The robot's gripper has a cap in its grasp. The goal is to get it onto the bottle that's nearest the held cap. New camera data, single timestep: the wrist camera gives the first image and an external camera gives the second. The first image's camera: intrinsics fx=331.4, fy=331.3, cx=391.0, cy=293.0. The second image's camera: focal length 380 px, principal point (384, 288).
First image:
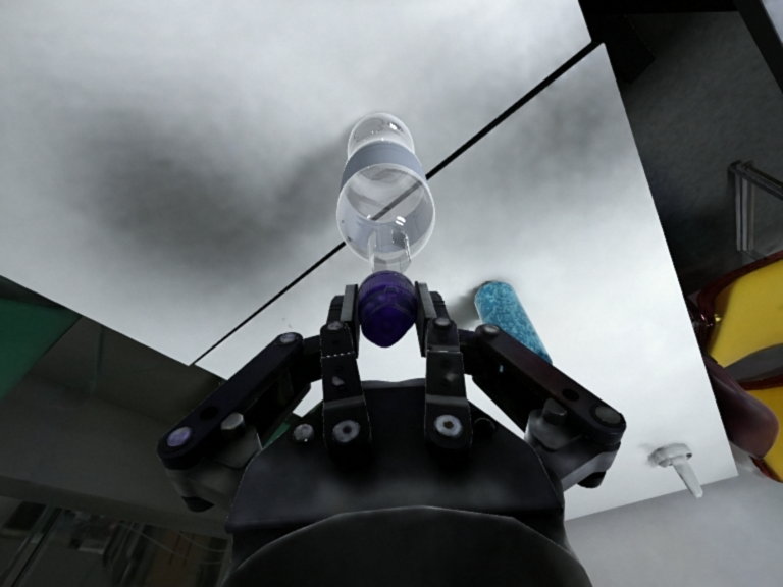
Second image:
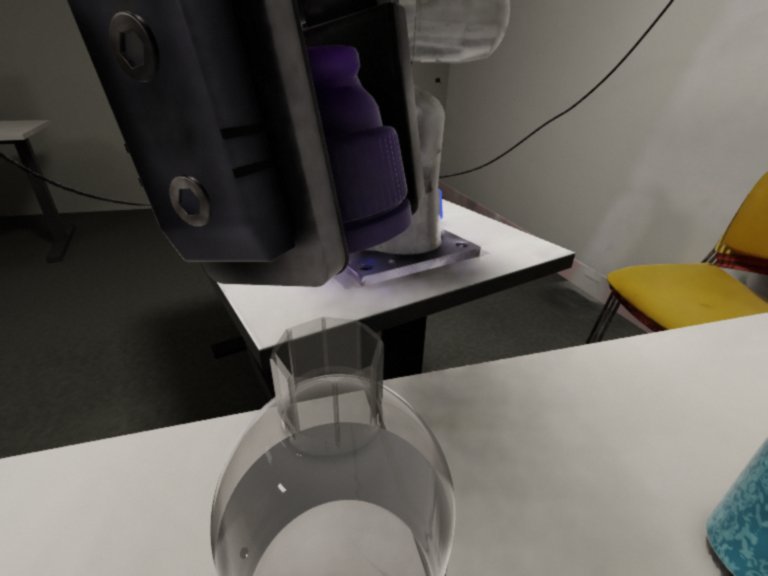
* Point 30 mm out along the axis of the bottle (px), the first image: (391, 292)
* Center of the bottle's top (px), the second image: (327, 347)
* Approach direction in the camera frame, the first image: [-0.05, -0.64, 0.77]

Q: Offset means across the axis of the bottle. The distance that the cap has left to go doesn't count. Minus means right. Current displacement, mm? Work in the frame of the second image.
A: -1.3 mm

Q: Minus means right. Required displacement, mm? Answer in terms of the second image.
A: 1.3 mm
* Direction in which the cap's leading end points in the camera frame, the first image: [-0.04, -0.48, 0.88]
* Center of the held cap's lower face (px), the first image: (386, 297)
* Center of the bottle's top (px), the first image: (389, 261)
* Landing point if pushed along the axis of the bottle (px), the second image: (333, 357)
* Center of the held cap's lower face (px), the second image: (327, 233)
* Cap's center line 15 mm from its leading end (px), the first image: (387, 311)
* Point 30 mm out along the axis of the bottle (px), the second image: (320, 226)
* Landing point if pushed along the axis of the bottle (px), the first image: (384, 265)
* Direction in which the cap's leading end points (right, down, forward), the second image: [0.16, 0.90, 0.41]
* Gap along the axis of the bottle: 29.9 mm

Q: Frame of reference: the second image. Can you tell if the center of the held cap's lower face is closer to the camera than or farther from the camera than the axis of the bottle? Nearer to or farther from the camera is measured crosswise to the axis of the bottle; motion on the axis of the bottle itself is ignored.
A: Closer

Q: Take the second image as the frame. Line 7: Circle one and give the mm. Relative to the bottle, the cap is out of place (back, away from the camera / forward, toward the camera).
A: Forward, toward the camera, 4.0 mm

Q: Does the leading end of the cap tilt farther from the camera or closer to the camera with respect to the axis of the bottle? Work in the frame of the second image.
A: Closer

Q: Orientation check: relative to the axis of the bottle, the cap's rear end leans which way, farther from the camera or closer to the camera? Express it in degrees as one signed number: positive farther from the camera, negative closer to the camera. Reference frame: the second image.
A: +5.6

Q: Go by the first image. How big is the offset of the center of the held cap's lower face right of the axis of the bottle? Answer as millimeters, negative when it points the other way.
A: -2.8

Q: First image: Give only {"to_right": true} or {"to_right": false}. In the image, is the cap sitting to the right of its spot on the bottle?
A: {"to_right": false}
